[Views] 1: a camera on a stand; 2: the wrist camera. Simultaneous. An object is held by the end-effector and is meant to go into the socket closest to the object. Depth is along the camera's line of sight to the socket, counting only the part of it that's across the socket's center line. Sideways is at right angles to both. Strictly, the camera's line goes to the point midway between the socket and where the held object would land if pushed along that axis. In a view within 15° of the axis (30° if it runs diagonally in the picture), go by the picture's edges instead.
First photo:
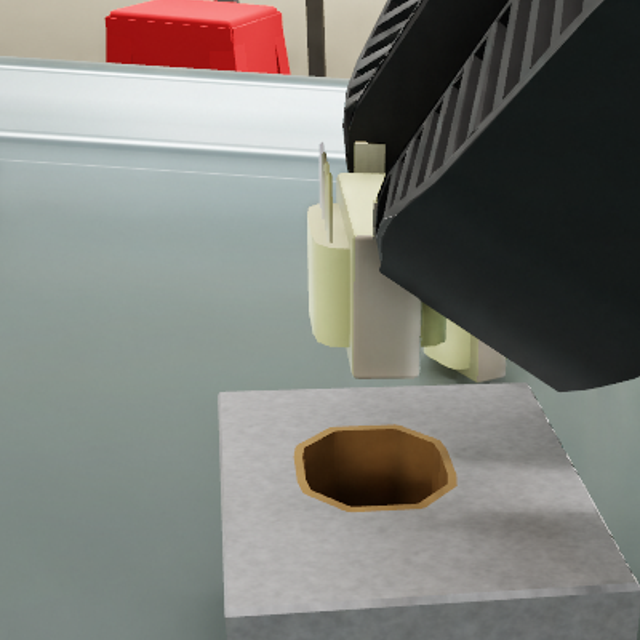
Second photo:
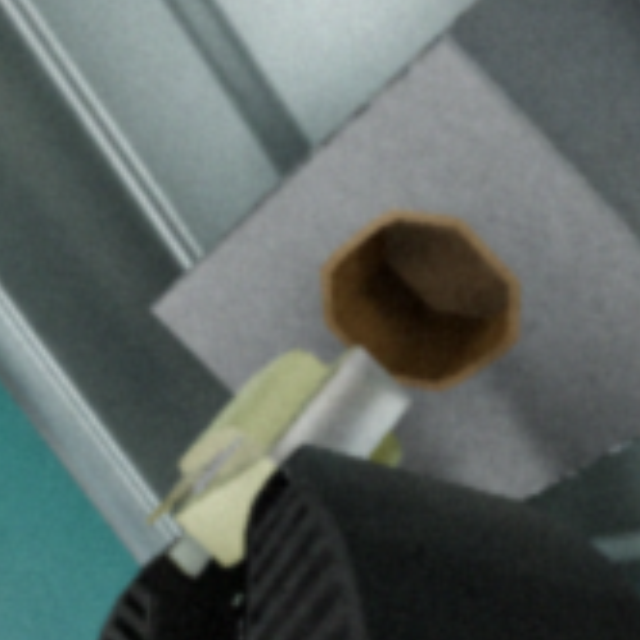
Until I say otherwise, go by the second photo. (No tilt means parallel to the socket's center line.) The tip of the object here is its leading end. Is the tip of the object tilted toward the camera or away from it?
toward

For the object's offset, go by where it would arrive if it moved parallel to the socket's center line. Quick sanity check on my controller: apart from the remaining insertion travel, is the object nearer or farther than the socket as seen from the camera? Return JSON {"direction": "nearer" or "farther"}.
{"direction": "farther"}
